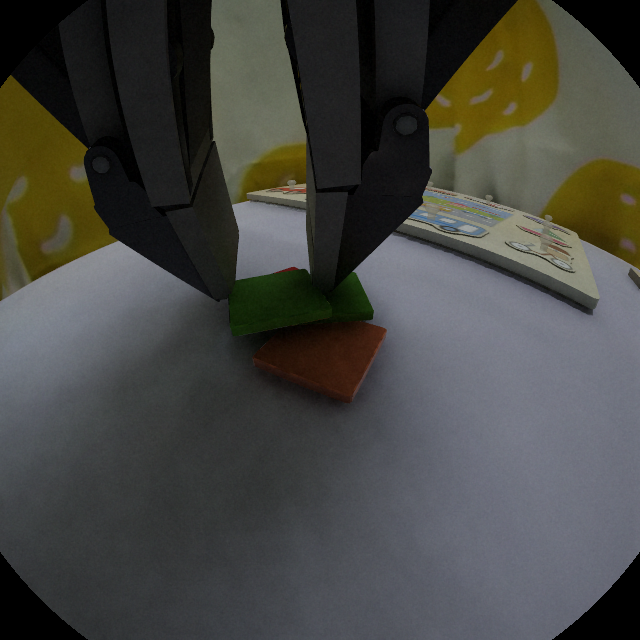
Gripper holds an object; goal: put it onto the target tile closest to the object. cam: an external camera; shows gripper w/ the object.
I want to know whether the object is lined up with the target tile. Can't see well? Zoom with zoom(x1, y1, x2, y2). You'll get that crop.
zoom(130, 180, 440, 490)
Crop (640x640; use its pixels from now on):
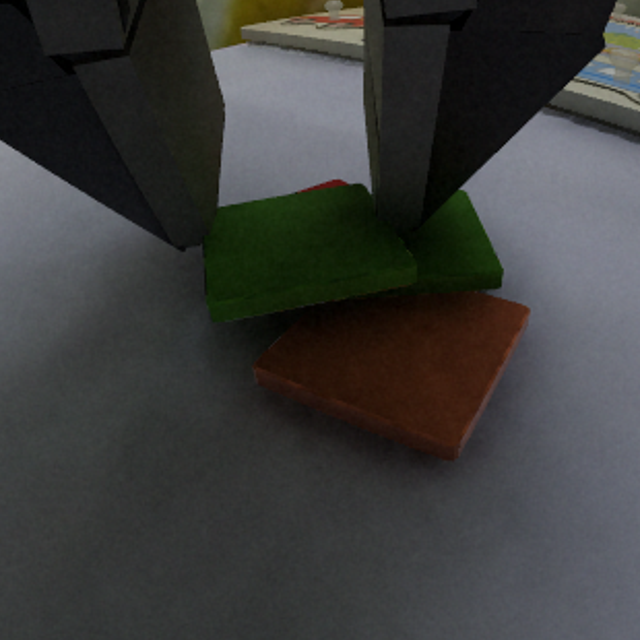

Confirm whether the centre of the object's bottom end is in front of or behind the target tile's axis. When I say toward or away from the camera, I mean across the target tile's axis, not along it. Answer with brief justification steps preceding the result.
Lower end at (298, 251), target tile at (397, 229)
Gap along the axis ≈ 0.3 mm
Pushed straight on, it lands at (299, 253)
Its miss has a component of 18.3 px toward the viewer
Scale that way ≈ 3.52 px/mm
Offset = 18.3 / 3.52 = 5.2 mm
=> In front

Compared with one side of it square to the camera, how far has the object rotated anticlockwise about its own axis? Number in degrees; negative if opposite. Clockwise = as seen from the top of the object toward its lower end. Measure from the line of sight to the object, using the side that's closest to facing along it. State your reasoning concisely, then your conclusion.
Across its lower end, its midline runs from (207, 269) to (388, 235)
Square to the camera, that would run from (207, 264) to (390, 240)
So it's rolled about 6° anticlockwise
=> 6

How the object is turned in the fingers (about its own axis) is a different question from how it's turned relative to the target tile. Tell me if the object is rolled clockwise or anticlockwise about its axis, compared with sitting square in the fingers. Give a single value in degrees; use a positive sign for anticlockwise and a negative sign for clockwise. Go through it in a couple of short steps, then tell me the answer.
Across its lower end, its midline runs from (207, 269) to (388, 235)
Square in the fingers, that would run from (208, 259) to (391, 244)
So it's rolled about 12° anticlockwise
=> 12

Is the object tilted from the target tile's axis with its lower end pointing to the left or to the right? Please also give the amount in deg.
0°

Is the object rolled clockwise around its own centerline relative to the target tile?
No

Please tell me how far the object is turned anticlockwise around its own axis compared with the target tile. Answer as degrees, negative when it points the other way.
12
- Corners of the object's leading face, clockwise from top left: (204, 226), (364, 198), (419, 284), (211, 326)
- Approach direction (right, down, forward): [0.02, 0.82, 0.57]
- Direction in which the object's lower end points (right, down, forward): [0.02, 0.82, 0.58]
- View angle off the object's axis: 59°
